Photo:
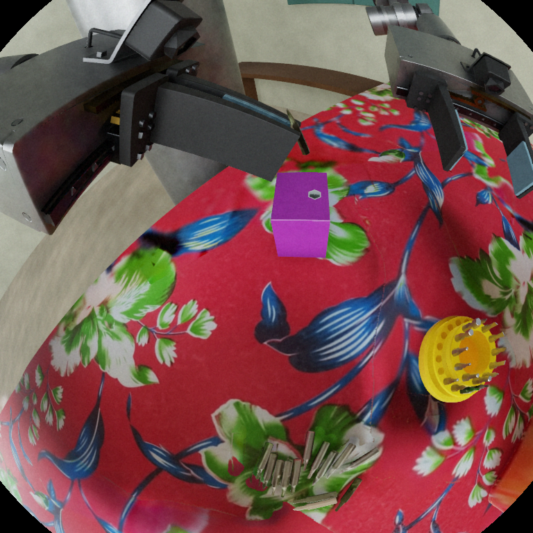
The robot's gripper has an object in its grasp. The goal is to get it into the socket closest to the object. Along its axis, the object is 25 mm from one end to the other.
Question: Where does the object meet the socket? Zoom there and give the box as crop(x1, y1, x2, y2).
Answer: crop(240, 100, 370, 230)
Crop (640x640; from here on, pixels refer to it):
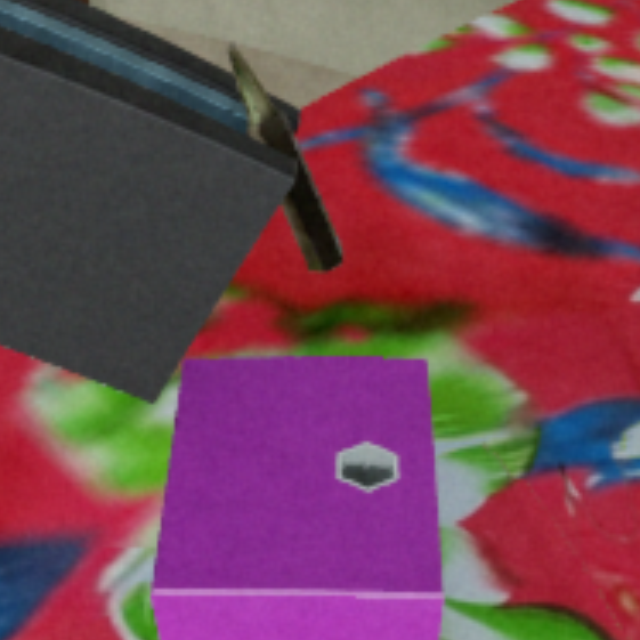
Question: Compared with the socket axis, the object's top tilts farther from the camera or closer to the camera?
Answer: farther
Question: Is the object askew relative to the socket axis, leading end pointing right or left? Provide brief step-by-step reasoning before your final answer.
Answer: Leading end at (327,263)
20 mm back along its center line: (252,92)
If it were straight, that would be at (318,89)
The difference has a component of 67.8 px left
At about 11.03 px/mm, that's 67.8 / 11.03 = 6.1 mm
Its top leans asin(6.1 / 20) = 18° that way, so its leading end points right
Answer: right
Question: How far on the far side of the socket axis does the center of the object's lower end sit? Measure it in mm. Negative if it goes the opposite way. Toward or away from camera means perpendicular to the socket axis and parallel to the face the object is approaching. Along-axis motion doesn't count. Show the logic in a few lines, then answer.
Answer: Leading end at (327,263), socket at (367,466)
Gap along the axis ≈ 31.5 mm
Pushed straight in, it lands at (334,479)
Its miss has a component of 13.7 px closer to the camera
Scale that way ≈ 5.76 px/mm
Offset = 13.7 / 5.76 = 2.4 mm
Answer: -2.4
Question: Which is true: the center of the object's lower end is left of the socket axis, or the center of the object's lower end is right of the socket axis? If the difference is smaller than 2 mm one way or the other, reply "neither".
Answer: left
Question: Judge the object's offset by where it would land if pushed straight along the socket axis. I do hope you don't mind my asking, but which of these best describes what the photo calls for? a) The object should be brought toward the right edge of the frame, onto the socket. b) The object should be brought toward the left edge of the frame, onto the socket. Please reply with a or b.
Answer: a
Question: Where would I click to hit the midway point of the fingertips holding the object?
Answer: (218,253)
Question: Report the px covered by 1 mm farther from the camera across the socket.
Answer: 5.7
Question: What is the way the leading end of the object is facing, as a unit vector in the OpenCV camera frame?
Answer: [0.43, 0.54, 0.72]
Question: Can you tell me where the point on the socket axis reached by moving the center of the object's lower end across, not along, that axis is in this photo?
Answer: (367,250)
